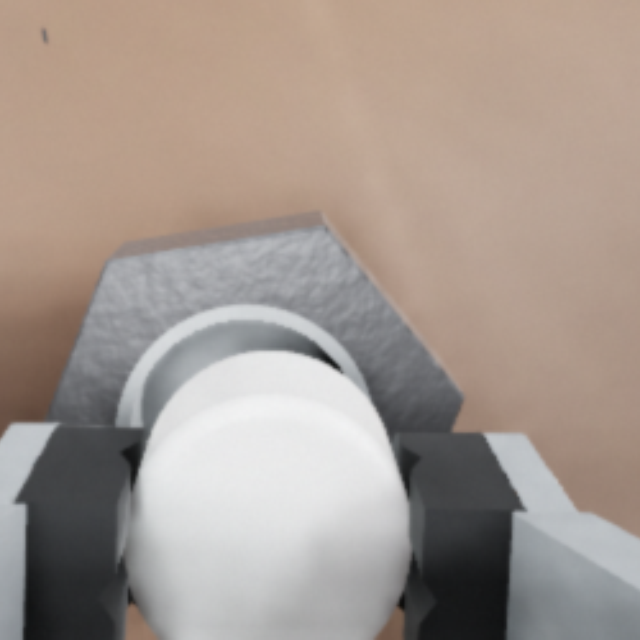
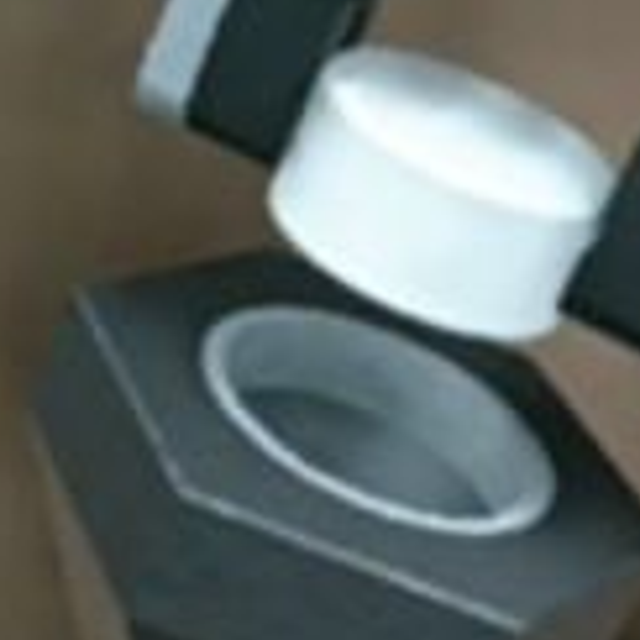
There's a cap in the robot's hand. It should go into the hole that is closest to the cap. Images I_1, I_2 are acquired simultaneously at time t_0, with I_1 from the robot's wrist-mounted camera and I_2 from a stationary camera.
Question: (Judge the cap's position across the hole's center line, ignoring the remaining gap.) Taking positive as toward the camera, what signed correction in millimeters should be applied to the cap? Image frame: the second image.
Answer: -3.9 mm

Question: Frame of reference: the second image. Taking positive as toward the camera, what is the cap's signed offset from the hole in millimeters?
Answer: +3.9 mm

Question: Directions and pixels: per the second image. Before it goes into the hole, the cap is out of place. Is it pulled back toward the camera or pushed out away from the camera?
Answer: Pulled back

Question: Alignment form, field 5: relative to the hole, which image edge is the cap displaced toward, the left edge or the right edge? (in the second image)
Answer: Left edge

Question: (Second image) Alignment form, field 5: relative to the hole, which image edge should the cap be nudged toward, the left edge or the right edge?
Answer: Right edge
